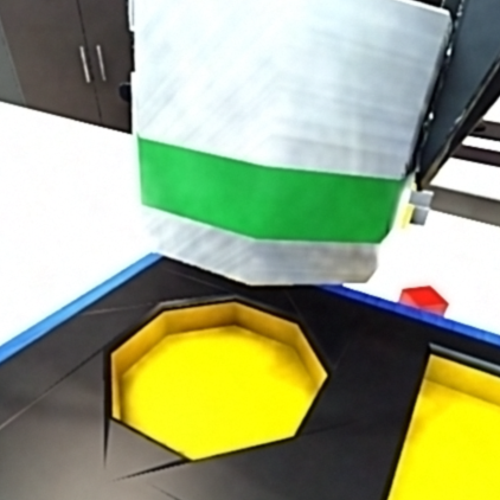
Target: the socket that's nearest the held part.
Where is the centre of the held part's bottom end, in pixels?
(263, 234)

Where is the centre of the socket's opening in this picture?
(219, 358)

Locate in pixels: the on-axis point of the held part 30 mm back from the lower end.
(294, 15)

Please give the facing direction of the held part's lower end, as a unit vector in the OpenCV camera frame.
[-0.14, 0.84, 0.52]

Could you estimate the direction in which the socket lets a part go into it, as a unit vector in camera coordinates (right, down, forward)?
[-0.05, 0.75, 0.65]

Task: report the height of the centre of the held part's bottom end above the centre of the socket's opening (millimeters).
27.0 mm

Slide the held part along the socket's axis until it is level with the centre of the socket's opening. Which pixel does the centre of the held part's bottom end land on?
(257, 348)

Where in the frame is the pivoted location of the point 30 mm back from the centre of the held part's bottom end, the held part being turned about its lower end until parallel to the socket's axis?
(275, 9)

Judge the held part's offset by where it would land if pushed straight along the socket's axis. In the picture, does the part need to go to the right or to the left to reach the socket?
It needs to go to the left.

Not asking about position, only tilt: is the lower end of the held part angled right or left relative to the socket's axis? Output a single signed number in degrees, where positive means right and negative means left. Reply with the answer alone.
-6

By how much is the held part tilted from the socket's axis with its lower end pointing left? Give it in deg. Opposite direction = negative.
6

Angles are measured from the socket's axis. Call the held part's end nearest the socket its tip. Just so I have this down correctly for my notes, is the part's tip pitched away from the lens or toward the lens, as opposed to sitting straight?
Toward

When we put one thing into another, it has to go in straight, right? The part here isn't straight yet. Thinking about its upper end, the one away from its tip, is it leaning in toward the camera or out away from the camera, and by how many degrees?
Out away from the camera, 9 degrees.

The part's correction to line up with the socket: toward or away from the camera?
Toward

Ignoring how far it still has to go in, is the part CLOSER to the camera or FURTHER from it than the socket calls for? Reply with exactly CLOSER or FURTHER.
FURTHER
